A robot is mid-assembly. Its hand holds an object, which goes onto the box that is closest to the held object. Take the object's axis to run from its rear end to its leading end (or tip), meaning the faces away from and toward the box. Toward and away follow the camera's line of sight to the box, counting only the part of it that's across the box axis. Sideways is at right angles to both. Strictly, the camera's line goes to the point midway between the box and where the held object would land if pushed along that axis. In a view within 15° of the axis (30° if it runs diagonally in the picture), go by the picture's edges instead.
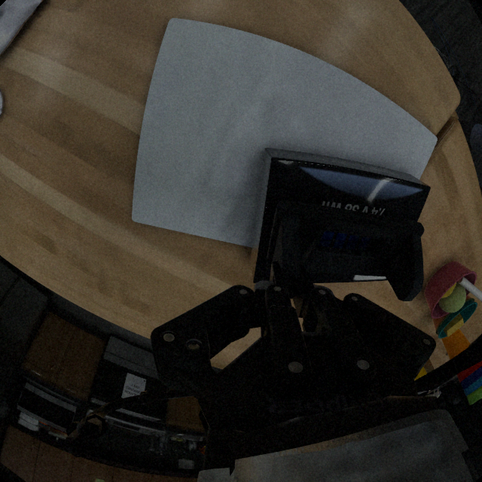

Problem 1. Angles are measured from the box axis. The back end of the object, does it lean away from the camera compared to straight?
Yes
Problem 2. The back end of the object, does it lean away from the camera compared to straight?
Yes
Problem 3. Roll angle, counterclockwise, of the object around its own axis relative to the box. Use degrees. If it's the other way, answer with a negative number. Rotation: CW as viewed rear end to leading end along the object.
0
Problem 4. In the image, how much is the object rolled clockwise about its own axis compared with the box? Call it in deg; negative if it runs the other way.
0
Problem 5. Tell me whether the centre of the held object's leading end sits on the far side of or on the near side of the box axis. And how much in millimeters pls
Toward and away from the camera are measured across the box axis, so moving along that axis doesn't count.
14.4 mm to the near side
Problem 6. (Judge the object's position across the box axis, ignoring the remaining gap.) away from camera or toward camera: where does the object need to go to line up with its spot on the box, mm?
away from camera, 14.4 mm
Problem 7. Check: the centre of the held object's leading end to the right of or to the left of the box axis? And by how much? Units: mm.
4.4 mm left
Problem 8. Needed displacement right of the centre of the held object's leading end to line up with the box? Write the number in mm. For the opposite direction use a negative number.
4.4
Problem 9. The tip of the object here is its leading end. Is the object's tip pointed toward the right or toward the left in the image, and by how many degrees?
Toward the right, 13°
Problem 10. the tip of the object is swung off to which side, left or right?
right
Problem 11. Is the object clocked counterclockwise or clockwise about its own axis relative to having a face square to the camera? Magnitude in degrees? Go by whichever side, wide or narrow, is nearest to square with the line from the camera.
36° clockwise
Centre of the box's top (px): x=349, y=235
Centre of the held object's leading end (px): x=347, y=240
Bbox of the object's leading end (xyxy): [264, 197, 424, 270]
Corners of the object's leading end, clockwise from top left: x=277, y=197, x=424, y=222, x=389, y=270, x=264, y=259
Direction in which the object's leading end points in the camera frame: [0.08, -0.71, 0.70]
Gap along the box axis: 18.9 mm
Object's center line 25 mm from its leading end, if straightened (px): x=360, y=259
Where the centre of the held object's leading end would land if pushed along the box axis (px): x=339, y=229
